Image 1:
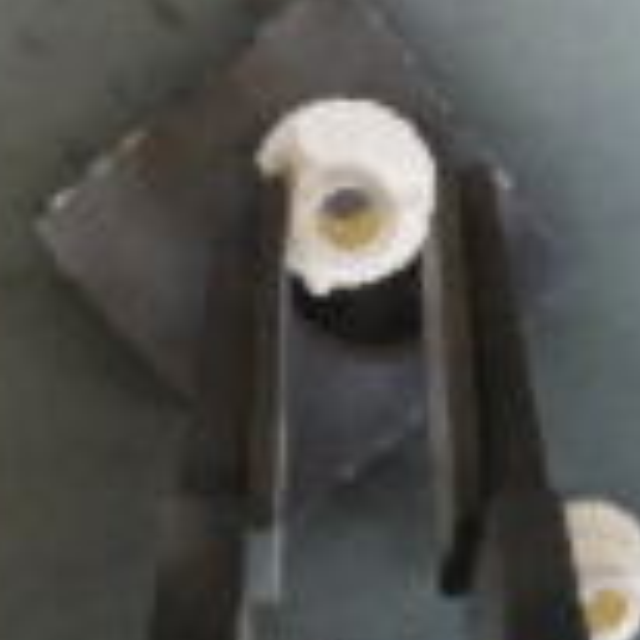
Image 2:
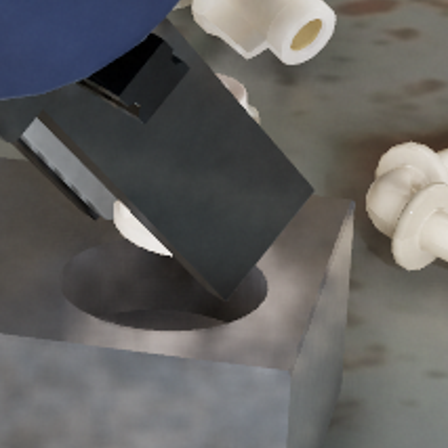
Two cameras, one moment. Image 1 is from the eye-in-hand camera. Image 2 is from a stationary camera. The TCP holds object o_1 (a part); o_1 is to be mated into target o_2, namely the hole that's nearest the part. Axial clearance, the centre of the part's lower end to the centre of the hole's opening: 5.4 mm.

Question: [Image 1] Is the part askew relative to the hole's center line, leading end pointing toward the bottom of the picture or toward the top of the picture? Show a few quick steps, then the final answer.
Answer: Leading end at (344, 191)
10 mm back along its center line: (346, 206)
If it were straight, that would be at (345, 198)
The difference has a component of 7.8 px toward the bottom of the picture
At about 8.18 px/mm, that's 7.8 / 8.18 = 1.0 mm
Its rear end leans asin(1.0 / 10) = 6° that way, so its leading end points toward the top of the picture
So: up

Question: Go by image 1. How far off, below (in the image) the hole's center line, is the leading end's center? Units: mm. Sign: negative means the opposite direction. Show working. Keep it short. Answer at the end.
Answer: Leading end at (344, 191), hole at (377, 263)
Gap along the axis ≈ 5.4 mm
Pushed straight in, it lands at (344, 187)
Its miss has a component of 75.7 px toward the top of the picture
Scale that way ≈ 7.41 px/mm
Offset = 75.7 / 7.41 = 10.2 mm
So: -10.2

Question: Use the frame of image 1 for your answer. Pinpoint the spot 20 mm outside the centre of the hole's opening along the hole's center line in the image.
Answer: (384, 286)

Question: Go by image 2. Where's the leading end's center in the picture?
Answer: (202, 215)

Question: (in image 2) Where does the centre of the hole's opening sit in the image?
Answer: (163, 282)

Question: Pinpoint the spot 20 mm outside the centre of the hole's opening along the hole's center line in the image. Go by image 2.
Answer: (169, 145)

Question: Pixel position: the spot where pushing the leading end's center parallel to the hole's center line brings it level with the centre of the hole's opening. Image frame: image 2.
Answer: (201, 251)
